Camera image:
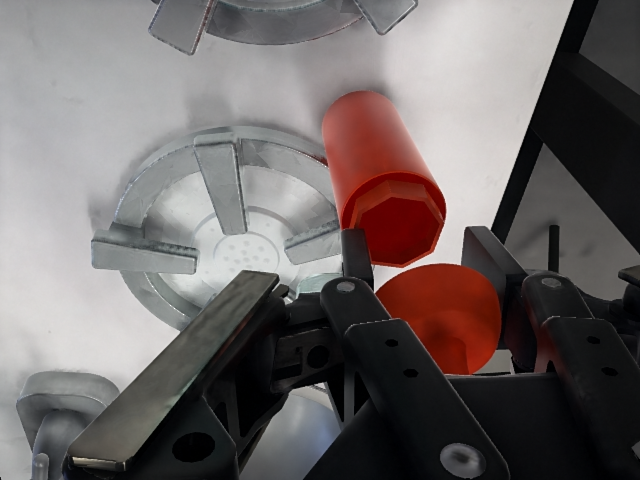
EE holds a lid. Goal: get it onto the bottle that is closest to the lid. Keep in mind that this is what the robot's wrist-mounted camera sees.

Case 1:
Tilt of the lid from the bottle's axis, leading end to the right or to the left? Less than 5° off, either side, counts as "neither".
neither

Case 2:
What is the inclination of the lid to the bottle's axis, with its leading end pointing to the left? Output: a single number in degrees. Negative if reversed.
0
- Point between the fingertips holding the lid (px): (411, 253)
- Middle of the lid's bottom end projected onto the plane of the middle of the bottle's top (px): (410, 241)
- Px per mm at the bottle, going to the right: 3.2
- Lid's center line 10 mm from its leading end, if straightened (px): (438, 341)
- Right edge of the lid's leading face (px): (497, 297)
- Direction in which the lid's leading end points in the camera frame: [-0.03, -0.60, 0.80]

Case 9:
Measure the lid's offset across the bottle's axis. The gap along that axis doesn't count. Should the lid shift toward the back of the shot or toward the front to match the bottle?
Toward the front

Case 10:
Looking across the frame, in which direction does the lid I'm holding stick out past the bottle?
To the right.

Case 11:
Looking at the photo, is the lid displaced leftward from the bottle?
No
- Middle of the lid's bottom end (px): (430, 313)
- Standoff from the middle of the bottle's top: 32.4 mm
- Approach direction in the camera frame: [-0.03, -0.59, 0.81]

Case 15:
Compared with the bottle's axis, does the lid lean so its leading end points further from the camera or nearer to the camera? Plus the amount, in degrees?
1° nearer
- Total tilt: 1°
